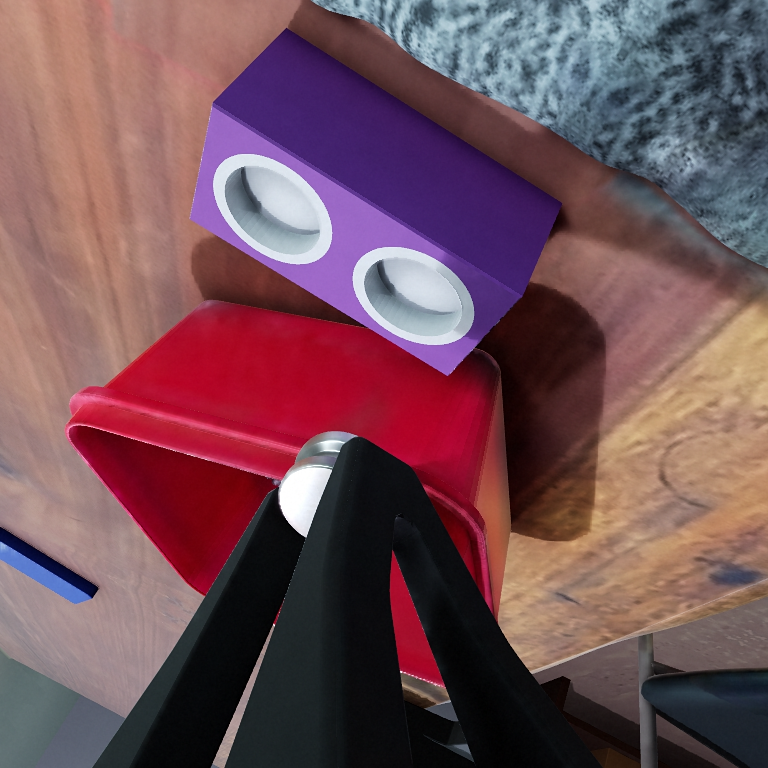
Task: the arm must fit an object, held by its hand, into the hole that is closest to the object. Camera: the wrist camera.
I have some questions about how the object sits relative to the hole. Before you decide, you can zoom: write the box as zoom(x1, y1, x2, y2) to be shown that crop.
zoom(160, 120, 570, 530)
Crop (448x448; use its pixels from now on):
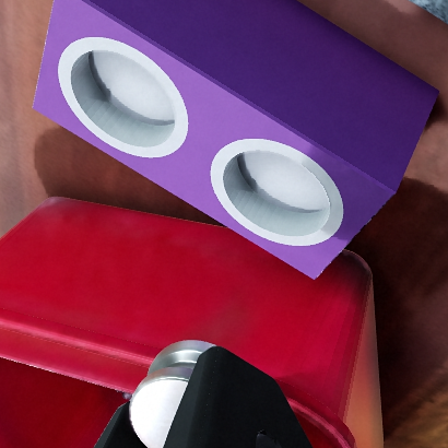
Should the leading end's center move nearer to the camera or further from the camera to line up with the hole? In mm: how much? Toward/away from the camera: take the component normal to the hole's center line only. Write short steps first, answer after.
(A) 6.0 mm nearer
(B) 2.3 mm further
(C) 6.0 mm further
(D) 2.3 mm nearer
Leading end at (200, 383), hole at (275, 195)
Gap along the axis ≈ 37.2 mm
Pushed straight in, it lands at (284, 224)
Its miss has a component of 20.9 px further from the camera
Scale that way ≈ 3.48 px/mm
Offset = 20.9 / 3.48 = 6.0 mm
Answer: A
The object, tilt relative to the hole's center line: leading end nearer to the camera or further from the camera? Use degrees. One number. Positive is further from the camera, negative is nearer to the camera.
25
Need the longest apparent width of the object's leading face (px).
105 px
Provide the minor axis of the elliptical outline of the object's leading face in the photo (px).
82 px
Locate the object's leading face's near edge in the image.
(221, 345)
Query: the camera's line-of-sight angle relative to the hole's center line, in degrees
50°
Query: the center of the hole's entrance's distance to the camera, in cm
14.6 cm
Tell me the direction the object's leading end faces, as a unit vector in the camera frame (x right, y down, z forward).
[0.23, -0.46, 0.86]
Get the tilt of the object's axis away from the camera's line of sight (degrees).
39°
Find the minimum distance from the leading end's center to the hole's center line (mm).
7.2 mm
